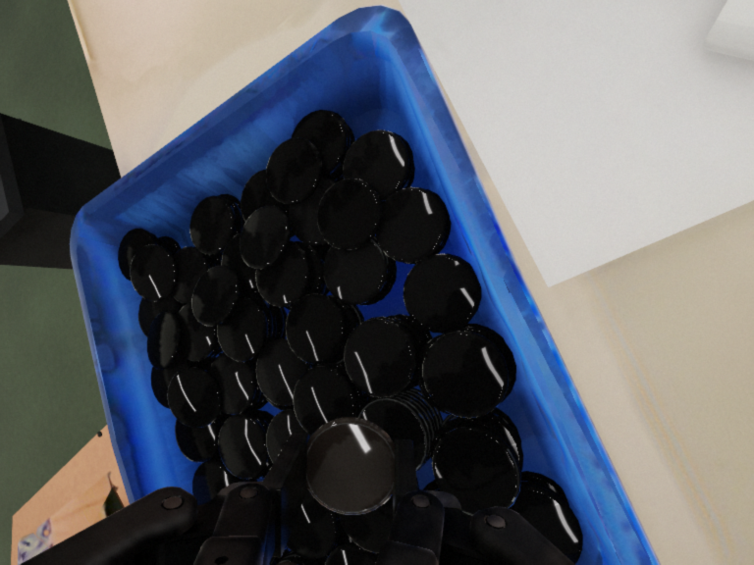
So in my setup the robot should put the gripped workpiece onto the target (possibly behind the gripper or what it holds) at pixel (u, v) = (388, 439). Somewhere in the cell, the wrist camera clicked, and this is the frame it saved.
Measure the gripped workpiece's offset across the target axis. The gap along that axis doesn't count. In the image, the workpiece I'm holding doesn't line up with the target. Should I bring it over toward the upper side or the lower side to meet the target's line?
lower

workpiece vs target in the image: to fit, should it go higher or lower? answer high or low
low

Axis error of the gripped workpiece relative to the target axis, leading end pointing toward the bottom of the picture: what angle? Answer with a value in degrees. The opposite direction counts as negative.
-5

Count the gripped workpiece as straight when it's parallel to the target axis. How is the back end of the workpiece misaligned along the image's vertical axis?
Tilted down

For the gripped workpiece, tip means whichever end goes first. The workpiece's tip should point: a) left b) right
b

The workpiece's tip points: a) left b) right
a
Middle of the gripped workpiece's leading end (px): x=351, y=463
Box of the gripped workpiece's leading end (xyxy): [303, 416, 399, 510]
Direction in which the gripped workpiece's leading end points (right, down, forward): [0.06, -0.05, 1.00]
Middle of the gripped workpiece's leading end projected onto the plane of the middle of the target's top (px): x=388, y=435
